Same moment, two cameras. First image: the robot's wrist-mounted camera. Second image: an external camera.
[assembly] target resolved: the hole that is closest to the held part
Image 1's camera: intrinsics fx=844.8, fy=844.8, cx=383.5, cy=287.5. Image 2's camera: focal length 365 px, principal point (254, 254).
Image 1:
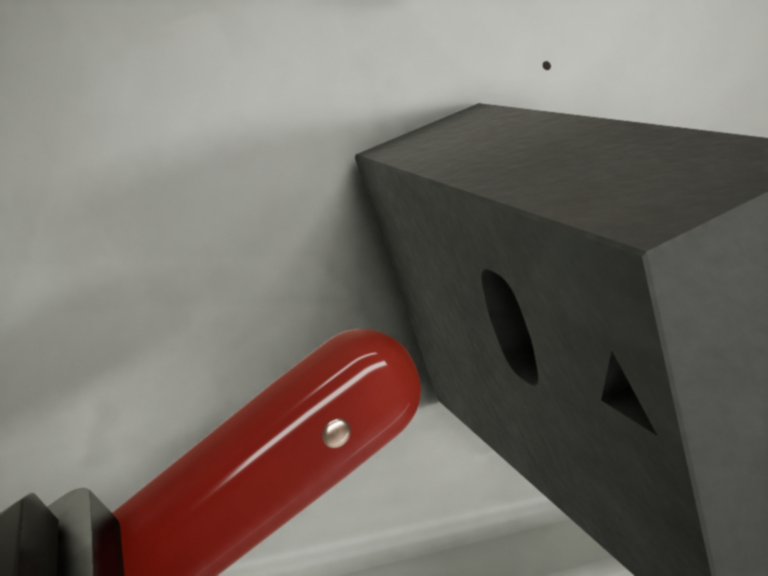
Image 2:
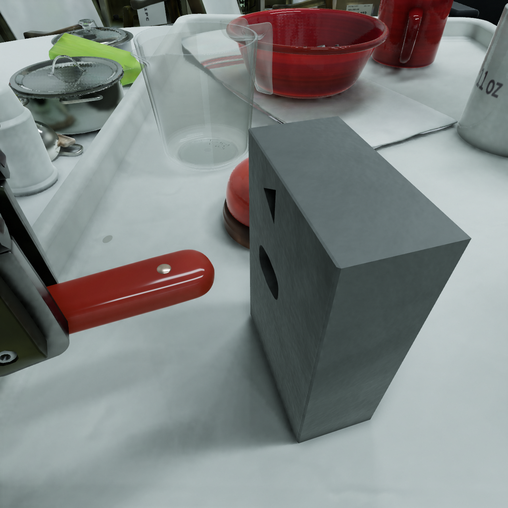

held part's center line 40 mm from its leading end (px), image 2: (91, 300)
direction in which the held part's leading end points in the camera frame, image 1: [0.77, -0.58, 0.26]
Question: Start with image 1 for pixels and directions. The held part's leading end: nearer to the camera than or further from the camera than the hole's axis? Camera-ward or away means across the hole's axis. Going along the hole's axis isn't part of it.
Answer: nearer
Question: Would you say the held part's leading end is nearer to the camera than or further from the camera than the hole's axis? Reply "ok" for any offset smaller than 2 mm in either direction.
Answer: nearer
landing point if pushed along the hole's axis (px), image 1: (509, 303)
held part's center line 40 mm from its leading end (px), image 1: (195, 519)
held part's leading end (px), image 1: (407, 353)
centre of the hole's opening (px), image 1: (509, 327)
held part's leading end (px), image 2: (212, 267)
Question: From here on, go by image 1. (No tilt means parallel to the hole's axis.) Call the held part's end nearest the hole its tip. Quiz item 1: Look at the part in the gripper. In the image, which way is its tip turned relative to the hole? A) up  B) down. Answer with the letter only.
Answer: A
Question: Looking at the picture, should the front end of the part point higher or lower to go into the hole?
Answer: lower
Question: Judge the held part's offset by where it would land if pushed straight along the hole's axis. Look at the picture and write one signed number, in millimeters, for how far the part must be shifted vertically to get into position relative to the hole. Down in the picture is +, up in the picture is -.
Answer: +3.5 mm
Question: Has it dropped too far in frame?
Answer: No
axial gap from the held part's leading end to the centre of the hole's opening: 18.9 mm
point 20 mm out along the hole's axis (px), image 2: (213, 284)
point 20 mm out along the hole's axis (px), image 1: (404, 379)
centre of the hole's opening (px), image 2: (268, 271)
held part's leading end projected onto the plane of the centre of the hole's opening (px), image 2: (263, 256)
